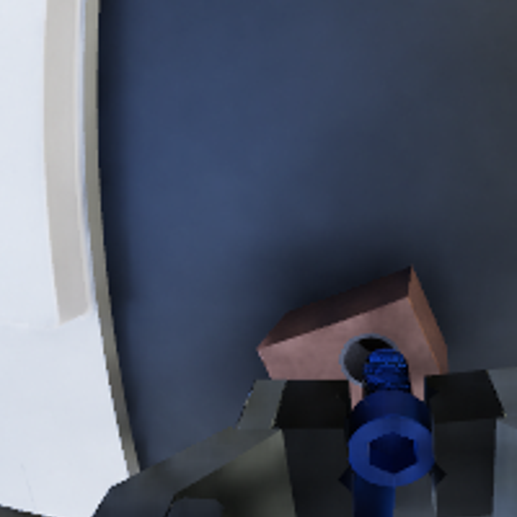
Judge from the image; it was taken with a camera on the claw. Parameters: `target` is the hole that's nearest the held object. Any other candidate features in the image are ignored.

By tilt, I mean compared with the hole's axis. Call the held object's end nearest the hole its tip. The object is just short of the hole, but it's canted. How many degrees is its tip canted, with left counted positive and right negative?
+6°
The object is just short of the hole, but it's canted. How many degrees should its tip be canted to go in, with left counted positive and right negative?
-6°
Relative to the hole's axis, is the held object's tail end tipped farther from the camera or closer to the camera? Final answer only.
farther
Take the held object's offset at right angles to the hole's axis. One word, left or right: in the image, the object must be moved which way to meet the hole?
left
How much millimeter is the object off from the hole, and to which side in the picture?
2.9 mm to the right
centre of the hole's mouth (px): (370, 361)
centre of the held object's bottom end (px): (385, 366)
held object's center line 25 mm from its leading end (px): (388, 442)
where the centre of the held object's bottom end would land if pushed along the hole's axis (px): (386, 361)
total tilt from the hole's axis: 7°
